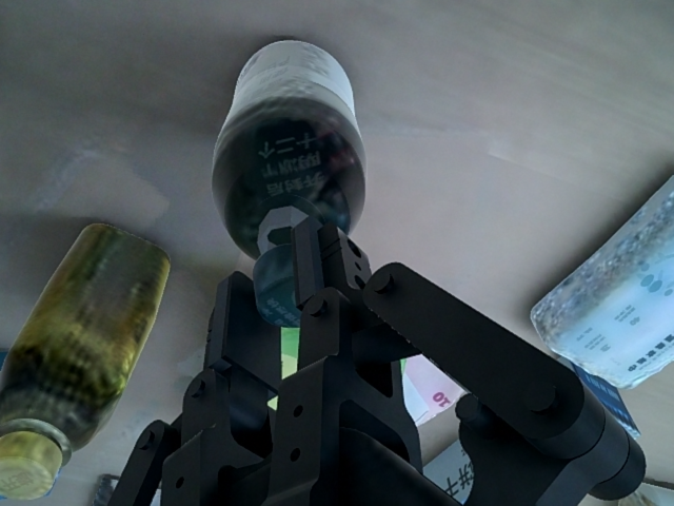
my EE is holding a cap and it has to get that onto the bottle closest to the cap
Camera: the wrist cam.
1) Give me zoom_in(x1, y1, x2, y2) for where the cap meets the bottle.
zoom_in(190, 160, 340, 310)
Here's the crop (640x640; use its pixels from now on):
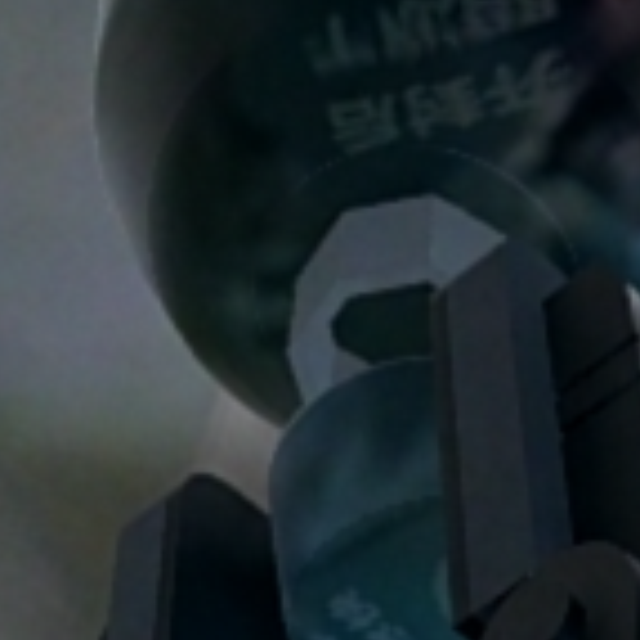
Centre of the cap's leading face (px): x=432, y=470
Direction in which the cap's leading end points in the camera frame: [-0.17, -0.65, 0.74]
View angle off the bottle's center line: 32 degrees
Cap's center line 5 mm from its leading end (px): x=439, y=517
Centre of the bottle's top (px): x=409, y=370
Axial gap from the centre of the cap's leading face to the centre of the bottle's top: 18 mm
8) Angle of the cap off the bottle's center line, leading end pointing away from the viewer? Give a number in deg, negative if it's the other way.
-8
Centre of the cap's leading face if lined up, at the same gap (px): x=401, y=501
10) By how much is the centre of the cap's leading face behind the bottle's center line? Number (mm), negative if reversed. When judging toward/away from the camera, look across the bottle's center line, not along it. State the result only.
-3
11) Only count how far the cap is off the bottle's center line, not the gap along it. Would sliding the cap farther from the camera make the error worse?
No
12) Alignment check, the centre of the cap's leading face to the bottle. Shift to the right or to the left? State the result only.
Left
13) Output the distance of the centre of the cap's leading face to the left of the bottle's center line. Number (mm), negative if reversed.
-2
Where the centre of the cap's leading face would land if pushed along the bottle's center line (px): x=437, y=341
